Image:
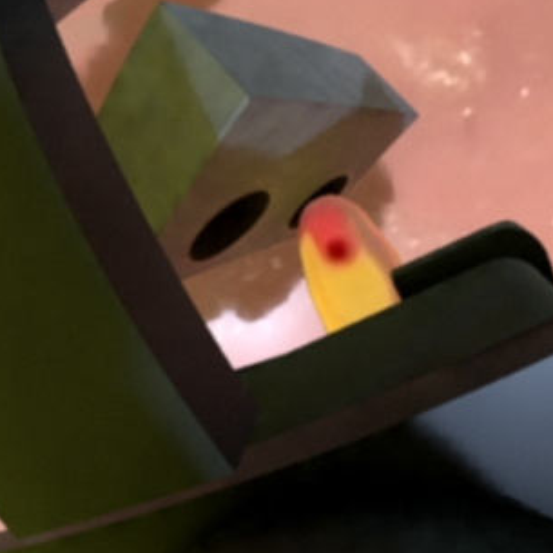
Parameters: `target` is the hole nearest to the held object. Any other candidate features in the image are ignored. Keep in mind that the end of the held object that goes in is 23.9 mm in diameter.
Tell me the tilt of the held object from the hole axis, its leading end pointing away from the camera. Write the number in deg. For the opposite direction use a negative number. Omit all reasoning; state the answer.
9
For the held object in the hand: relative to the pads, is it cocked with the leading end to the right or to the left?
left
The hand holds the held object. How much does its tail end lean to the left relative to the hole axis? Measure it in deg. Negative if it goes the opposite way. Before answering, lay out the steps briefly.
Leading end at (318, 202)
30 mm back along its center line: (360, 289)
If it were straight, that would be at (384, 276)
The difference has a component of 26.2 px to the left
At about 3.44 px/mm, that's 26.2 / 3.44 = 7.6 mm
Its tail end leans asin(7.6 / 30) = 15° that way, so its leading end points to the right
So: 15
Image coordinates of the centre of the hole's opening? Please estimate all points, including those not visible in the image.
(318, 202)
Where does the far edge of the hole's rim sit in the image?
(325, 209)
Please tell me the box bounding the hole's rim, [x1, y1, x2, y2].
[288, 175, 348, 229]
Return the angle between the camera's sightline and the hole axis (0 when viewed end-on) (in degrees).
75°
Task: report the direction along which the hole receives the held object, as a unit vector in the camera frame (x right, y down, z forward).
[-0.66, -0.75, 0.03]
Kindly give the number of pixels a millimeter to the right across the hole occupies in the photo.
3.2
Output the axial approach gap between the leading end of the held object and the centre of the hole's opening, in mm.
1.0 mm
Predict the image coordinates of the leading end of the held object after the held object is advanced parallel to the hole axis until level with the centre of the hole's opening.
(316, 199)
